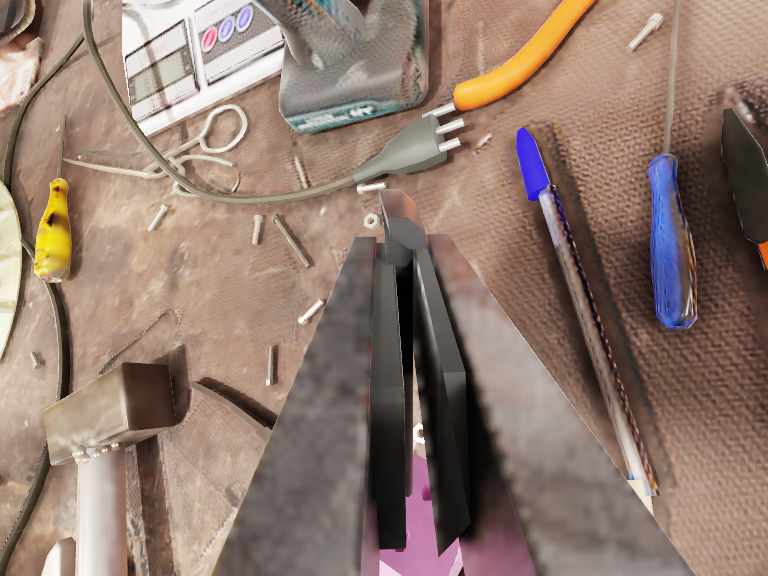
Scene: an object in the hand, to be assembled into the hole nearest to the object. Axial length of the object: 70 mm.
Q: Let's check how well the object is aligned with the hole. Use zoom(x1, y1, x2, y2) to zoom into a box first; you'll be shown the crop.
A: zoom(340, 386, 530, 576)
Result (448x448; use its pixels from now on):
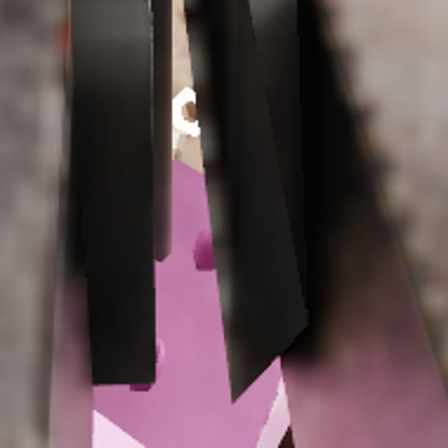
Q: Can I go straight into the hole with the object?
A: No. Swing the object's rear end 10° right, pivoting on its leading end. Then guide it straight in.
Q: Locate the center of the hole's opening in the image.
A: (145, 363)
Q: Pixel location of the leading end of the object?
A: (164, 254)
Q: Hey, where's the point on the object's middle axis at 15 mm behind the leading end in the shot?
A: (159, 147)
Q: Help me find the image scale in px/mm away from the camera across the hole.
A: 9.9
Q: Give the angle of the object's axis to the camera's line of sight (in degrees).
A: 34
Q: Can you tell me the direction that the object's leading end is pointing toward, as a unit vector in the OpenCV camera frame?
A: [0.06, 0.88, 0.47]
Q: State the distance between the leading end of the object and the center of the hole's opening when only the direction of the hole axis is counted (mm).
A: 17.6
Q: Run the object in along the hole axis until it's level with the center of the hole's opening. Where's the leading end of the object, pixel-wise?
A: (141, 356)
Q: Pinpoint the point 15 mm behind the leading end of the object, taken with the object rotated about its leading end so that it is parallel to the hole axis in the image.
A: (188, 150)
